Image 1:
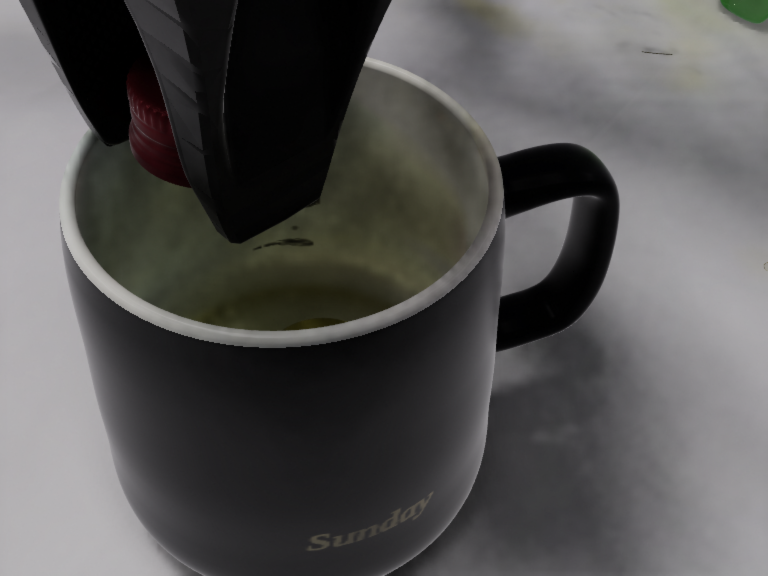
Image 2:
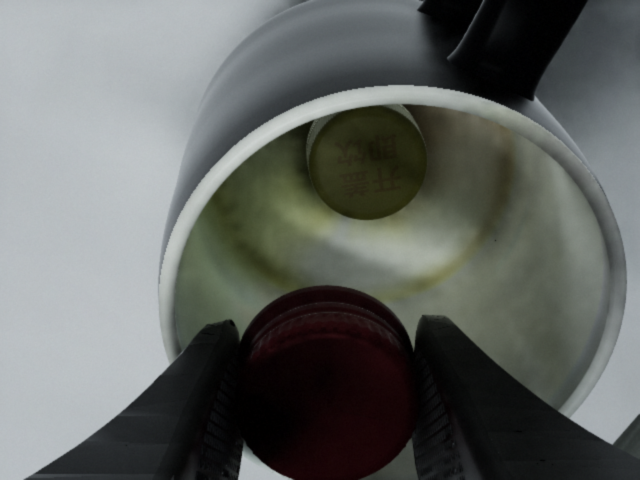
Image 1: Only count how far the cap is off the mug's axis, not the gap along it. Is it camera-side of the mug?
No.

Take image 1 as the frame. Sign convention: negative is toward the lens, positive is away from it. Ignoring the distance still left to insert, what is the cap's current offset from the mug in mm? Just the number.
6.2

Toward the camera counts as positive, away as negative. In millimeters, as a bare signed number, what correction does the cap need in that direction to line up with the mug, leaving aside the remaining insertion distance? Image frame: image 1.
6.2

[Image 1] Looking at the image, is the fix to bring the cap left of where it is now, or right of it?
The fix is to bring it right.

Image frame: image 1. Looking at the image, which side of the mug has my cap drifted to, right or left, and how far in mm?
Left, 12.1 mm

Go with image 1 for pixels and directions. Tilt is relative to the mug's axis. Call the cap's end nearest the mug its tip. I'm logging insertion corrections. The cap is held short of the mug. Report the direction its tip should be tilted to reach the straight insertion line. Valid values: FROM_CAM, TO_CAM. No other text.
FROM_CAM

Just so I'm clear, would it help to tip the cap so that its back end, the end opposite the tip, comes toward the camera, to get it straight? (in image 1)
Yes

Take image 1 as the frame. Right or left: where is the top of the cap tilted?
right

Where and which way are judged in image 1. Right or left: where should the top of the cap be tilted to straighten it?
left
